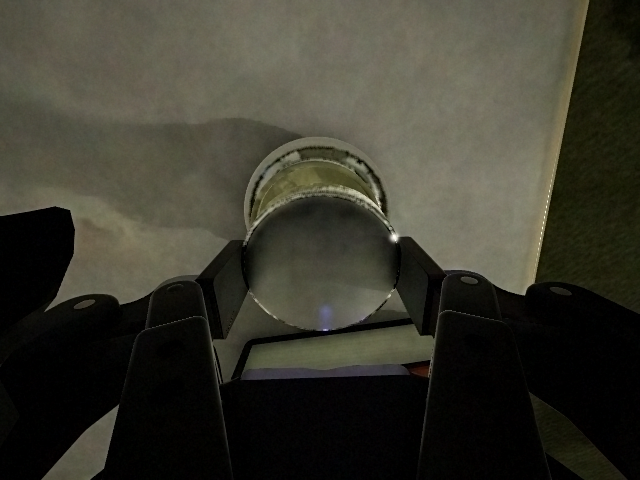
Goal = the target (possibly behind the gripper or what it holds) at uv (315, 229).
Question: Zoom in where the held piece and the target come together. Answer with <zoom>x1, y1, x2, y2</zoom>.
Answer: <zoom>110, 70, 420, 380</zoom>
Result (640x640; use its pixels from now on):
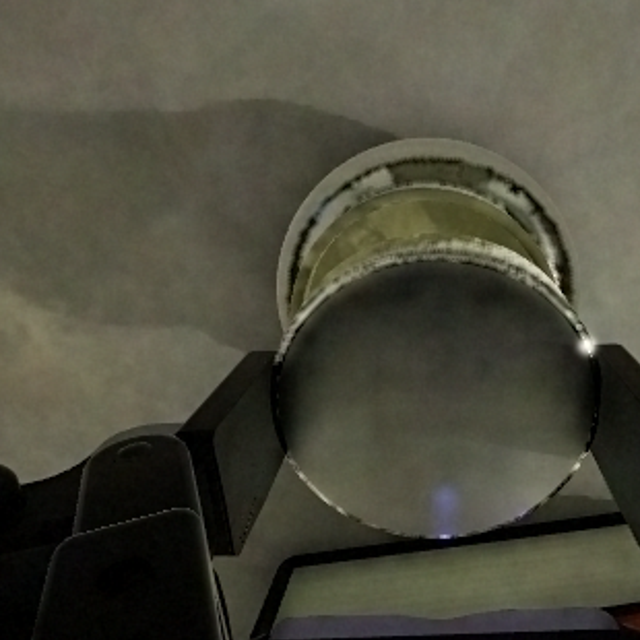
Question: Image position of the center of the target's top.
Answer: x=425, y=329
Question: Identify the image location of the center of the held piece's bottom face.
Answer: x=435, y=381
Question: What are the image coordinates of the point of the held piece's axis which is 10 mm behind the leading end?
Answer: x=436, y=406
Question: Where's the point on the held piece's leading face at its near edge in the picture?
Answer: x=447, y=232
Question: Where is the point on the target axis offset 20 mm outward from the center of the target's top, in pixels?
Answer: x=421, y=362
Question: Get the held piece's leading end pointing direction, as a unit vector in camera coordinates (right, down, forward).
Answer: [0.00, -0.42, 0.91]
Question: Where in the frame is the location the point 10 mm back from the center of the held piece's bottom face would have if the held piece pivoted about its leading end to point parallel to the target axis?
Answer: x=435, y=402
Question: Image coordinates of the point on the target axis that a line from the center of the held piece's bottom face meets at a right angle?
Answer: x=423, y=345
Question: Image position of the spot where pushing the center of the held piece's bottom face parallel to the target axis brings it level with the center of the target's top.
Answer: x=436, y=363
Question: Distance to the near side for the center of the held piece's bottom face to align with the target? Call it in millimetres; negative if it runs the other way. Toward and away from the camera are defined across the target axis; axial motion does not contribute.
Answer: 7.9
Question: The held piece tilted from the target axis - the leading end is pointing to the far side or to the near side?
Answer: Near side
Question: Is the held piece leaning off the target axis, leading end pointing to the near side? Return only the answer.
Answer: Yes
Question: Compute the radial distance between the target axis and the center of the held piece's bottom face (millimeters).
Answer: 8.5
